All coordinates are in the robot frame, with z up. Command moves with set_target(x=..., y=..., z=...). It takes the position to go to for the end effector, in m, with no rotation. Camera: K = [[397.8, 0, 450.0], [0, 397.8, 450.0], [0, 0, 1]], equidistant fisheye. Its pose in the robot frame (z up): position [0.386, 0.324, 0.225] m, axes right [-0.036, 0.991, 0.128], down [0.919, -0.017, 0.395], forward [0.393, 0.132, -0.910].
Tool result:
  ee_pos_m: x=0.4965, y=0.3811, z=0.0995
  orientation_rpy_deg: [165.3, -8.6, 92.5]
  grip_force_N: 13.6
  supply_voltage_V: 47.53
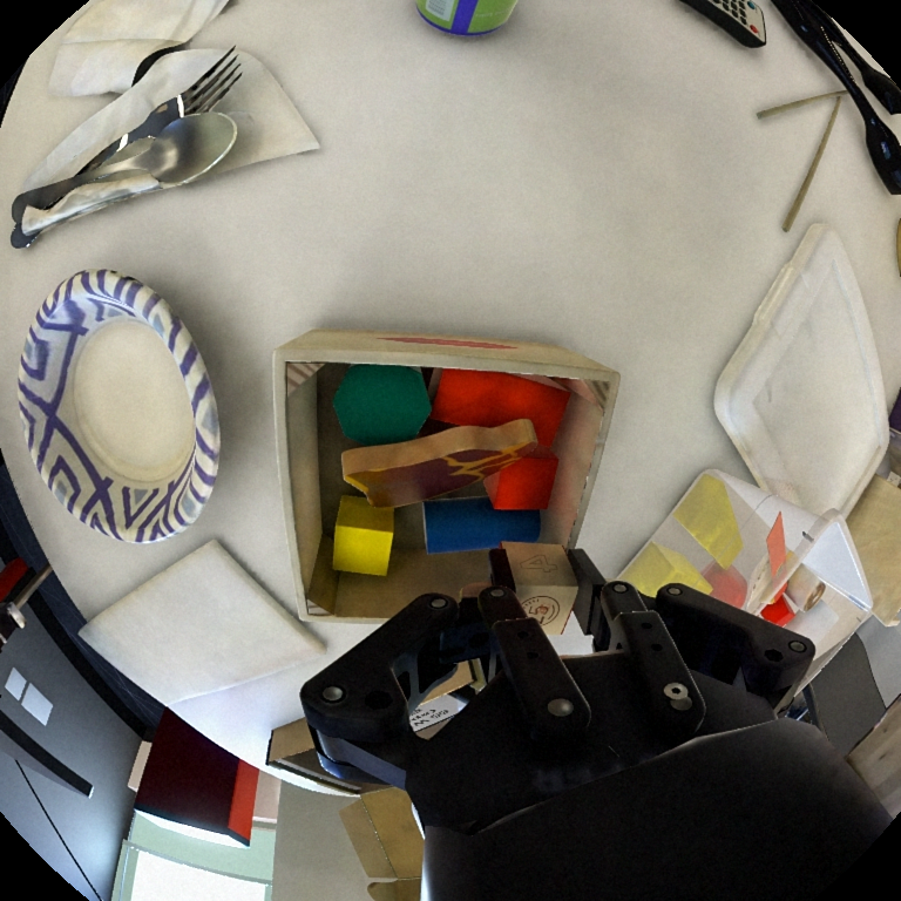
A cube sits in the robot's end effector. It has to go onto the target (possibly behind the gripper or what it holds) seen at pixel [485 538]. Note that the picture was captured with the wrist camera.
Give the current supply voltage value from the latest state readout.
47.53 V
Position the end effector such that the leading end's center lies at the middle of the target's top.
set_target(x=0.5006, y=0.3689, z=0.0689)
